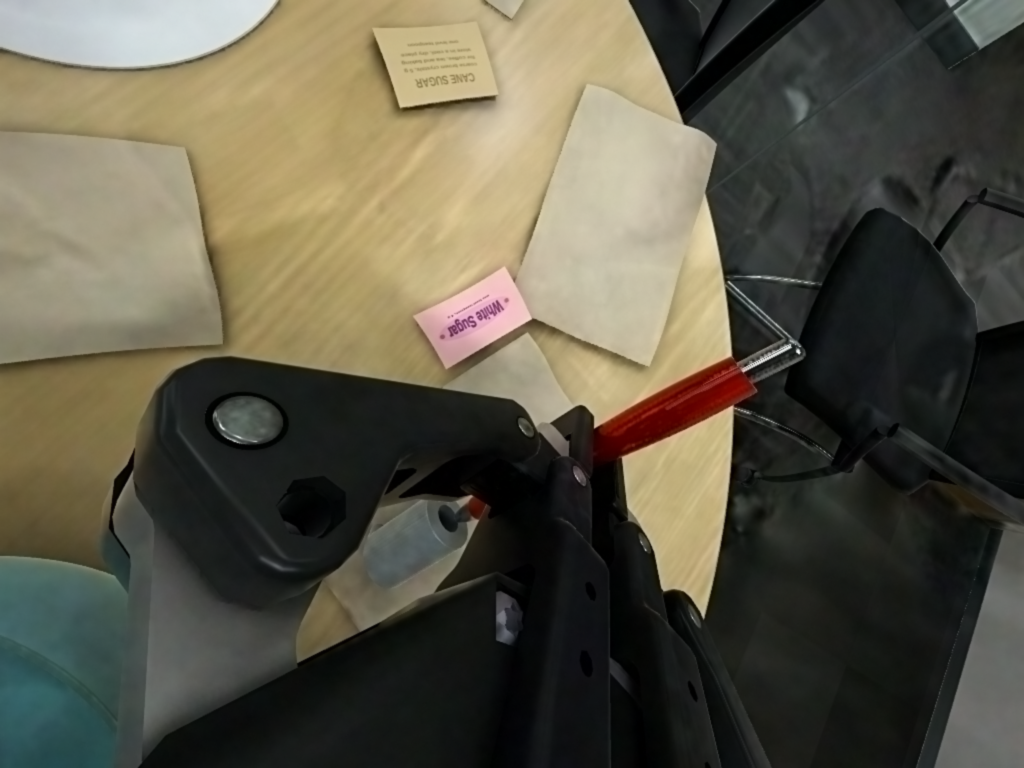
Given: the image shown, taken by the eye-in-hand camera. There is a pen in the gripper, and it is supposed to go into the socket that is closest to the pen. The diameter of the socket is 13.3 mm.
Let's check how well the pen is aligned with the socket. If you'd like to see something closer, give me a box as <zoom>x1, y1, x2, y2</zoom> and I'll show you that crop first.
<zoom>410, 480, 510, 580</zoom>
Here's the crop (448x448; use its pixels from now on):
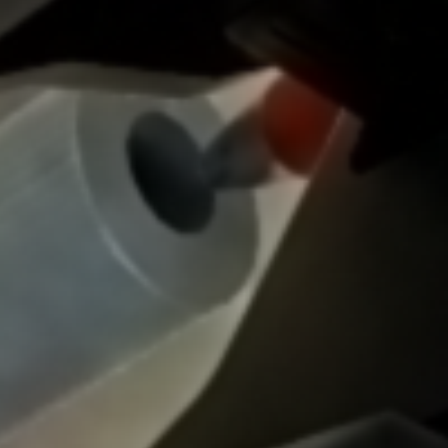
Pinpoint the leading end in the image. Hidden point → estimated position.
(211, 170)
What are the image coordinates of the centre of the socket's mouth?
(171, 171)
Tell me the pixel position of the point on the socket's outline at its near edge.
(138, 192)
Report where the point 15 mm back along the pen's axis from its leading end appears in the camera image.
(302, 124)
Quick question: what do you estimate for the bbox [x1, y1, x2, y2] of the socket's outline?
[126, 111, 214, 234]
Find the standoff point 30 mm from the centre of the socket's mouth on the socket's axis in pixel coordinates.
(397, 25)
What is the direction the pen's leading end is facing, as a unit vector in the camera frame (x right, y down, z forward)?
[-0.68, 0.51, 0.52]
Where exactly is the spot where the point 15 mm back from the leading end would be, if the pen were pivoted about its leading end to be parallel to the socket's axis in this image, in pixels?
(324, 98)
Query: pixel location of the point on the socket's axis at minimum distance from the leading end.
(201, 152)
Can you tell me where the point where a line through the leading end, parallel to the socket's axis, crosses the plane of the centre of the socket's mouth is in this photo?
(181, 189)
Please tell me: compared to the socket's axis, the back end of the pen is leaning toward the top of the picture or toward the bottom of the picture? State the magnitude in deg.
Down, 4°
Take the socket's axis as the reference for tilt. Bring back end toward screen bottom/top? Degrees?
Toward screen top, 4°
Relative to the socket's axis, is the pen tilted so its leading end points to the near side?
No
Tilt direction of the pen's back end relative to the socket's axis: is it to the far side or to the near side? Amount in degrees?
Near side, 19°
